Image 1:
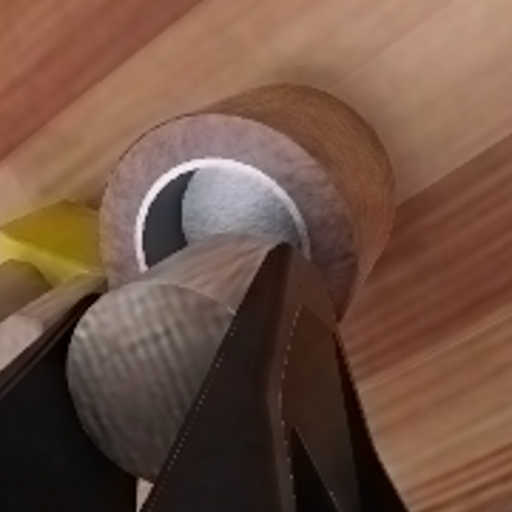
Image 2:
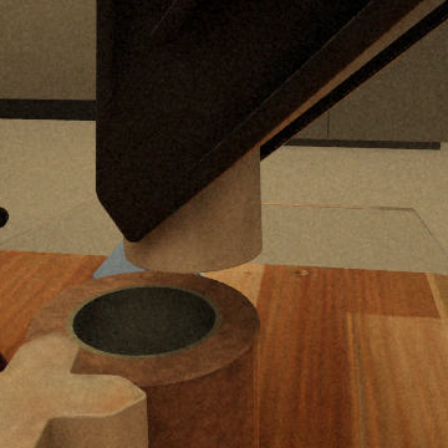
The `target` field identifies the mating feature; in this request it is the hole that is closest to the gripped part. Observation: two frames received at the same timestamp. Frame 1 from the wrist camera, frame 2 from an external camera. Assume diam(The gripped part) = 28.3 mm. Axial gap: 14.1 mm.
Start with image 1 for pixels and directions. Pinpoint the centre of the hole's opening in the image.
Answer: (219, 250)
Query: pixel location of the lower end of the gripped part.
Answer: (239, 319)
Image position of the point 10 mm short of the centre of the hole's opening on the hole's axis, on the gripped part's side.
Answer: (197, 268)
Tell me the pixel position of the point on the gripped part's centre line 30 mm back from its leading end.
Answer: (165, 390)
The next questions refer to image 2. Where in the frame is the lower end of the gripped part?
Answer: (193, 251)
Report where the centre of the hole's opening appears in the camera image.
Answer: (144, 317)
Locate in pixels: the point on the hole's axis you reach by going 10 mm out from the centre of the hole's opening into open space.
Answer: (142, 273)
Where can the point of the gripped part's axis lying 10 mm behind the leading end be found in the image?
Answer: (191, 203)
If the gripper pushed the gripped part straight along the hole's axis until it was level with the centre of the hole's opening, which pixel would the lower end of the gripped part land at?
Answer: (194, 312)
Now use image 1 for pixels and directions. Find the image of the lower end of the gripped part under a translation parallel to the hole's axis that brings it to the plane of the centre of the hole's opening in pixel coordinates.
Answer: (267, 289)
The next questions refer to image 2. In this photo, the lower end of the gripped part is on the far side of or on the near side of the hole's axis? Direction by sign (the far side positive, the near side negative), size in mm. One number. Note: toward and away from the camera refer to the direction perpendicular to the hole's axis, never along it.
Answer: 1.2
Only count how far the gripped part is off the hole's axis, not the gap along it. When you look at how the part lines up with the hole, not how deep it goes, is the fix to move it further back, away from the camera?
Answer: No
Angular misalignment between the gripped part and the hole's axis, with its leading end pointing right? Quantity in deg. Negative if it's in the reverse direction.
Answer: 2
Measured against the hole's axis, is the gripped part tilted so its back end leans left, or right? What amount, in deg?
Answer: left, 2°
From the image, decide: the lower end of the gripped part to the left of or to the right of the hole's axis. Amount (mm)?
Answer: right, 10.6 mm
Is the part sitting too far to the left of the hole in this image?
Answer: No
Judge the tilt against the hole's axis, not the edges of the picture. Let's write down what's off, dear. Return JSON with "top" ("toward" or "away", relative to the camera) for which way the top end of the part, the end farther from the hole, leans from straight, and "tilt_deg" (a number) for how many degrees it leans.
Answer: {"top": "away", "tilt_deg": 5}
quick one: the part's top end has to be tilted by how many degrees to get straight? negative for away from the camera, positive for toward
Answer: +5°
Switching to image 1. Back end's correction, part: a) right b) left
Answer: b
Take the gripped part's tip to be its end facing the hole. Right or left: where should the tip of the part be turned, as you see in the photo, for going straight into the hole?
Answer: right
